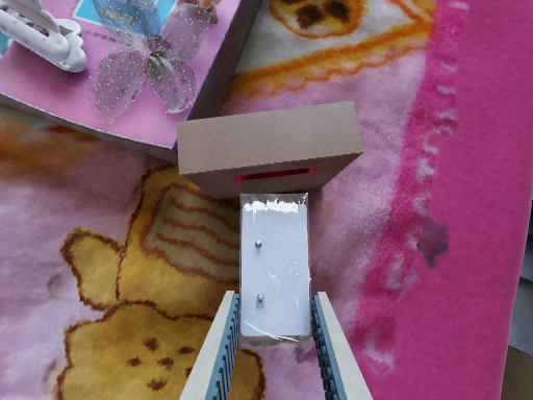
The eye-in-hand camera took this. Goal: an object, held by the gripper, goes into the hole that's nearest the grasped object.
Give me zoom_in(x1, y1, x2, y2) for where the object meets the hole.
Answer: zoom_in(110, 80, 410, 380)
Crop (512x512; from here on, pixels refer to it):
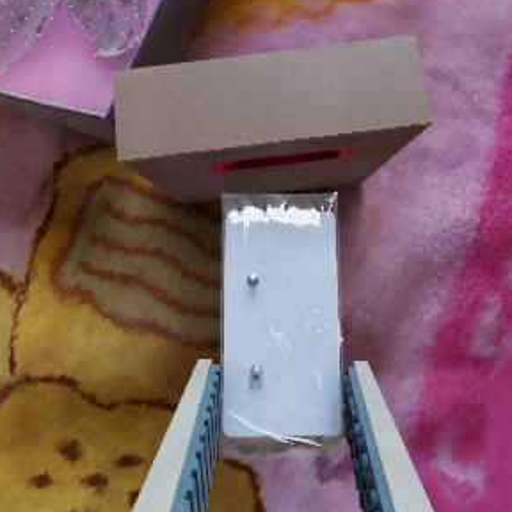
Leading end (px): (279, 192)
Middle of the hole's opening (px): (281, 160)
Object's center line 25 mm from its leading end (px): (280, 269)
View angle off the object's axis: 80°
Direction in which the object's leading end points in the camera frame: [0.00, -0.99, 0.14]
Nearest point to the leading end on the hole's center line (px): (285, 192)
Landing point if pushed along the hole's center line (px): (275, 159)
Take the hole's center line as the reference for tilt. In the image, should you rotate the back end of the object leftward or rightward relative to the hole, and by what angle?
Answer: Rightward, 7°
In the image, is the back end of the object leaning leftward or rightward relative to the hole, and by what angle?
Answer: Leftward, 7°
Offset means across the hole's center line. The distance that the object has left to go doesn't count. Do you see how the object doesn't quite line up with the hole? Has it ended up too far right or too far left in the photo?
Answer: It's ended up too far left.
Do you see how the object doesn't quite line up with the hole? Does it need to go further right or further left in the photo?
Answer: It needs to go further right.
